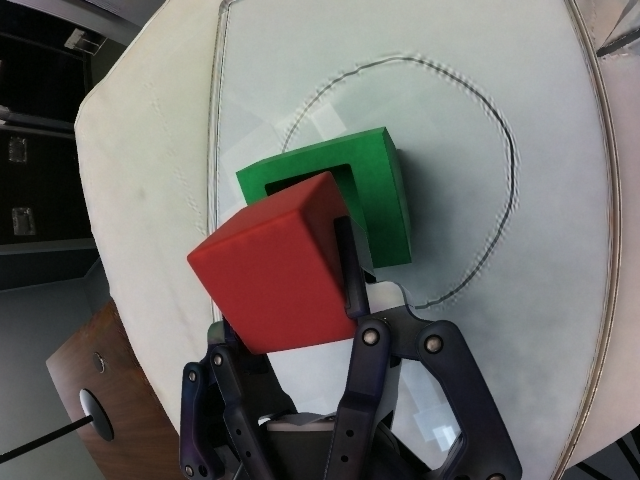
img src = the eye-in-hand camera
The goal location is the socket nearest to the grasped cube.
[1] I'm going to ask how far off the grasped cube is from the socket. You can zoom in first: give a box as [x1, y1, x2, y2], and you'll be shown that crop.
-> [180, 110, 420, 350]
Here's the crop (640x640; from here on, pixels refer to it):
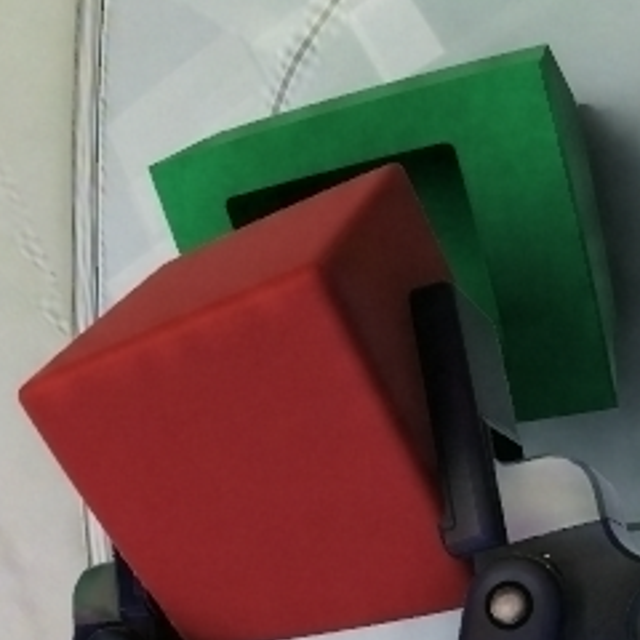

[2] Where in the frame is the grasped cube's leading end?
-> (336, 336)

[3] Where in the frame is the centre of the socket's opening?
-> (368, 285)

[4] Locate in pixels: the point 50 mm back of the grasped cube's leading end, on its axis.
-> (239, 503)

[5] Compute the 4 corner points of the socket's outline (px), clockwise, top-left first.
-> (222, 199), (452, 140), (513, 374), (297, 408)

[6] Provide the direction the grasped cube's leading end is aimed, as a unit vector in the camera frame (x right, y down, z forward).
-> [0.21, -0.44, 0.87]

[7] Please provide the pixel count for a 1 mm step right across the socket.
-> 4.6

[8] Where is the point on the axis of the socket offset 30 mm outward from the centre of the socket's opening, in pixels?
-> (329, 345)

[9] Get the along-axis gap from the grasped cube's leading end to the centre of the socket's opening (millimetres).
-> 30.0 mm

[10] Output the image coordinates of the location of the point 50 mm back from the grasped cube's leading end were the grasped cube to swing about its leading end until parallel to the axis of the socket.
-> (232, 498)

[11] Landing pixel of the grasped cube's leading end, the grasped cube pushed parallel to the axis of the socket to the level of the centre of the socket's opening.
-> (374, 277)

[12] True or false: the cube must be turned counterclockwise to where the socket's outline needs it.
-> False

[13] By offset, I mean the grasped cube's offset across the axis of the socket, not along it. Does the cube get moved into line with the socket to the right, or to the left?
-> left

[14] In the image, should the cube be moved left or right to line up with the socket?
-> Left

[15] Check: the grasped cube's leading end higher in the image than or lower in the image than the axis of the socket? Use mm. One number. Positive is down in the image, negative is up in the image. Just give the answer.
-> -2.0

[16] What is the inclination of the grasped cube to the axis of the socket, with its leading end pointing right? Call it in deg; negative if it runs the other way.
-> -1

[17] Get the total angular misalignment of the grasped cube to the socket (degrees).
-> 1 degree
